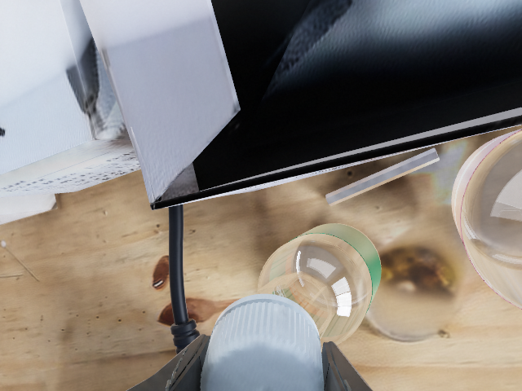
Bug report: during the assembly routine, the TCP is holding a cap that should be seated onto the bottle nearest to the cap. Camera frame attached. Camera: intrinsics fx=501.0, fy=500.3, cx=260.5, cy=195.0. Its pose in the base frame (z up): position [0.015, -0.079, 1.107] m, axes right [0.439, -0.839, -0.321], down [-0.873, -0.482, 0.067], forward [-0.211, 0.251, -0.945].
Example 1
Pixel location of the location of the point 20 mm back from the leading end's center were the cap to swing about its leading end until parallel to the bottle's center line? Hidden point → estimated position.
[241, 370]
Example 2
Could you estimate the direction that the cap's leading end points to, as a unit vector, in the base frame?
[0.05, 0.32, -0.95]
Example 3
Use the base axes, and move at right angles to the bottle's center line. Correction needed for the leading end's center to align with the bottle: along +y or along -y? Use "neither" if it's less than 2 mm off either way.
neither
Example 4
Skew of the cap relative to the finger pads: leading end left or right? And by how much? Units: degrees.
Left, 1 degree
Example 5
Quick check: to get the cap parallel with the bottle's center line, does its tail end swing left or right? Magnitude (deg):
Left, 15 degrees
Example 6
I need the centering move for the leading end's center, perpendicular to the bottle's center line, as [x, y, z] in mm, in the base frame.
[0.4, 0.1, 0.0]
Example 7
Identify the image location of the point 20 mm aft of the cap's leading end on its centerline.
[261, 385]
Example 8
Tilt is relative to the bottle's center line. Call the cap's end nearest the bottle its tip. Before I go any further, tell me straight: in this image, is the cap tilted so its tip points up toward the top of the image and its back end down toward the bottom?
Yes
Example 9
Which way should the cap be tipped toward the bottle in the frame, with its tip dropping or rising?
dropping
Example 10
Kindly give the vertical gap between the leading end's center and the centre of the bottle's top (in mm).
16.6 mm
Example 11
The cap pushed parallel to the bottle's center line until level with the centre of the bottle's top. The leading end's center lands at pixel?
[281, 325]
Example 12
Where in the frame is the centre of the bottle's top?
[281, 324]
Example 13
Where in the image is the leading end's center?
[265, 343]
